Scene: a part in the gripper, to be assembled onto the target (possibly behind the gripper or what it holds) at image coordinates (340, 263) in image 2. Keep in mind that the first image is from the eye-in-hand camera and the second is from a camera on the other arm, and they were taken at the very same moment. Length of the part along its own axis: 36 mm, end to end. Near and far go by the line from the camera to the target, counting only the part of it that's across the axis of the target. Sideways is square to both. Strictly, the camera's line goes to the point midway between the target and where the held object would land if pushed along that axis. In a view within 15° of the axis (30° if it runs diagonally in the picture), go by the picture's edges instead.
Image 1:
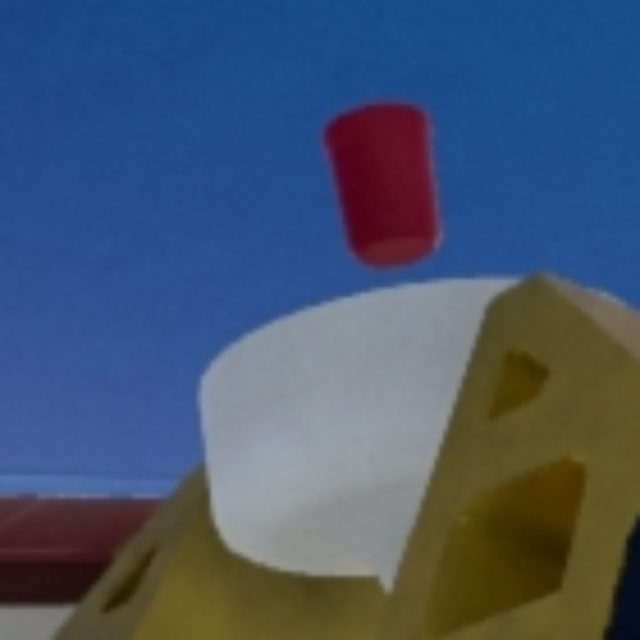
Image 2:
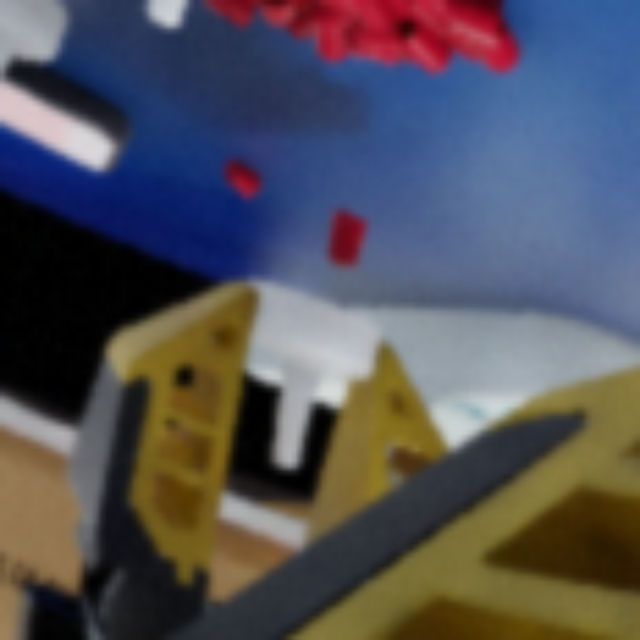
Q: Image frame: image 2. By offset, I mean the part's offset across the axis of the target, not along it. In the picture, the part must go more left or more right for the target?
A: More right
